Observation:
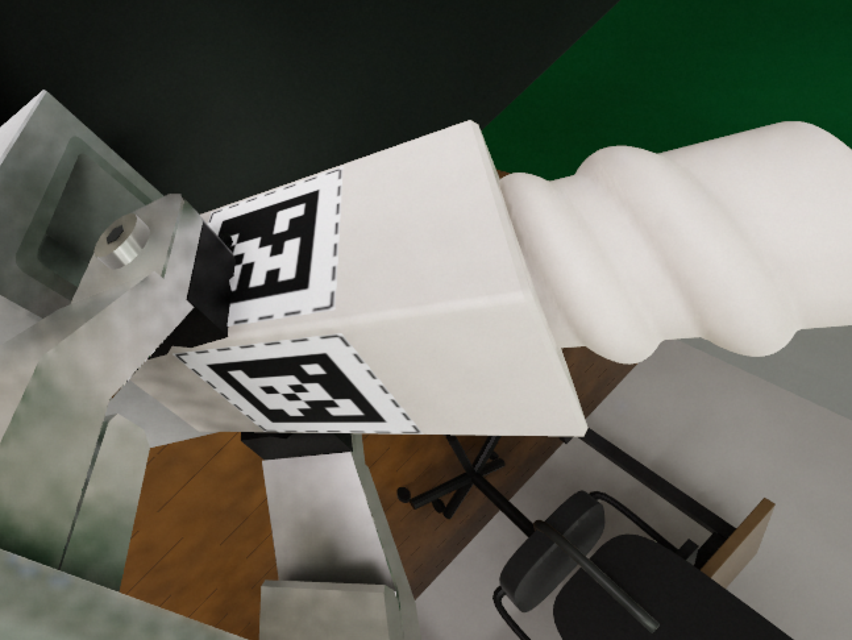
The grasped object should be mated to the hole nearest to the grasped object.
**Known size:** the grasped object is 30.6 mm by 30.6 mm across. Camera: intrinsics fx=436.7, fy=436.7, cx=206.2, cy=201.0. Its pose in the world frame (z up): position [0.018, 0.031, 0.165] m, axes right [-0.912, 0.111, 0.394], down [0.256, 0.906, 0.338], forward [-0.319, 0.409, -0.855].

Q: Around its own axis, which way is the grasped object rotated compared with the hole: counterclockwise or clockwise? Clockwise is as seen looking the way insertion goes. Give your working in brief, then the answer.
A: Across its leading end, its midline runs from (150, 397) to (194, 270)
Matched to the hole, that would run from (156, 401) to (190, 266)
So it's rolled about 6° clockwise
So: Clockwise
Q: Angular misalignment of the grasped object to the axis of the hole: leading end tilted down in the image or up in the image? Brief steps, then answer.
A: Leading end at (175, 327)
50 mm back along its center line: (427, 284)
If it were straight, that would be at (412, 234)
The difference has a component of 44.5 px down in the image
At about 6.78 px/mm, that's 44.5 / 6.78 = 6.6 mm
Its back end leans asin(6.6 / 50) = 8° that way, so its leading end points up in the image
So: Up
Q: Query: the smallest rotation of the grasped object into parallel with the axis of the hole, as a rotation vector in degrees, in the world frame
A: [6, -8, 1]
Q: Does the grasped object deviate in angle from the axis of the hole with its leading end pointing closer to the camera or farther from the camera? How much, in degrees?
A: Farther, 7°
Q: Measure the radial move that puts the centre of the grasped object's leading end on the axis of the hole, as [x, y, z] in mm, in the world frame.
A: [0.8, -17.4, -14.1]
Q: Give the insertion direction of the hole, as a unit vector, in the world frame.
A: [0.68, 0.48, -0.55]
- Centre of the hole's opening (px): (117, 240)
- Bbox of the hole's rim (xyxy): [34, 150, 172, 337]
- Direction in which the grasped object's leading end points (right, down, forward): [-0.78, 0.29, 0.56]
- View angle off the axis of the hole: 51°
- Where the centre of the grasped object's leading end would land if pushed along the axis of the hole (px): (151, 336)
